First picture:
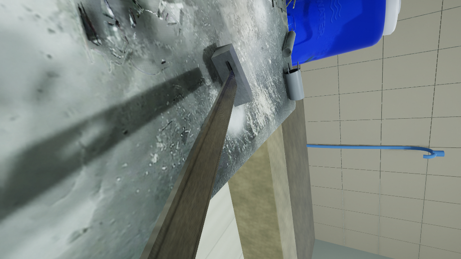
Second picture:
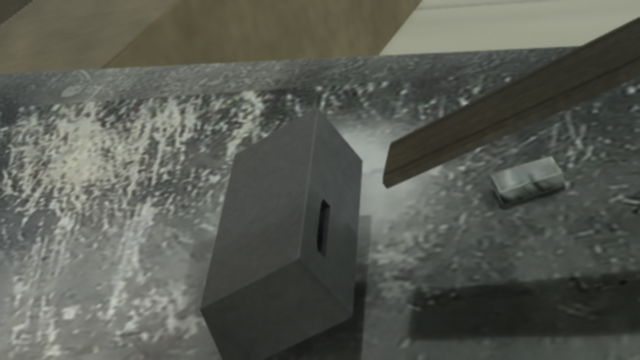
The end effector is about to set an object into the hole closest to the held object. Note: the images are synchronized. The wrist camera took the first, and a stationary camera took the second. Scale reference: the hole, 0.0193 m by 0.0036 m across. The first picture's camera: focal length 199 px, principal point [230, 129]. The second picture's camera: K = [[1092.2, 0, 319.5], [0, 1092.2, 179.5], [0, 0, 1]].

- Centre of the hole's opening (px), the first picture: [230, 69]
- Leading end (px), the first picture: [234, 78]
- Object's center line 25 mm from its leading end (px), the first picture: [230, 88]
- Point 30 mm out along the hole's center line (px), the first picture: [227, 81]
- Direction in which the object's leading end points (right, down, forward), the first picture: [0.13, -0.55, 0.82]
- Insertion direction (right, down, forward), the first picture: [0.10, -0.59, 0.80]
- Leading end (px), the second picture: [388, 164]
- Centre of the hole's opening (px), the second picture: [323, 226]
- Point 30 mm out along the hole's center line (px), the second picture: [430, 170]
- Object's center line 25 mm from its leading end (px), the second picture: [484, 118]
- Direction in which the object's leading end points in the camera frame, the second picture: [-0.81, 0.40, 0.44]
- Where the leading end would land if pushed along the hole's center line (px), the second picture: [312, 204]
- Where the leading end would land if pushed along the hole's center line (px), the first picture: [235, 70]
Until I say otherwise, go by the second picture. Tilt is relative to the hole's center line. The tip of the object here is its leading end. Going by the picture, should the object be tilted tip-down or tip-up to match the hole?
tip-down
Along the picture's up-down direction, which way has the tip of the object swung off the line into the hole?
Upward
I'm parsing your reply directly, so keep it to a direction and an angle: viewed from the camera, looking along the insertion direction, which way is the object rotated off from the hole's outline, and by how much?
clockwise 6°
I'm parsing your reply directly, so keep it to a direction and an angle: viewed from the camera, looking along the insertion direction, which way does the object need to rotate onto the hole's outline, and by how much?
counterclockwise 6°
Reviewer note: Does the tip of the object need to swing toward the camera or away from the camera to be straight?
The tip needs to swing 2° toward the camera.
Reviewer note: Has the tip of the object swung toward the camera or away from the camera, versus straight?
The tip has swung 2° away from the camera.
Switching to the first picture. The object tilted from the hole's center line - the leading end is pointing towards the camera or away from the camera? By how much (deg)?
2° away
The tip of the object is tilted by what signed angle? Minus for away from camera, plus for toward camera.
-2°
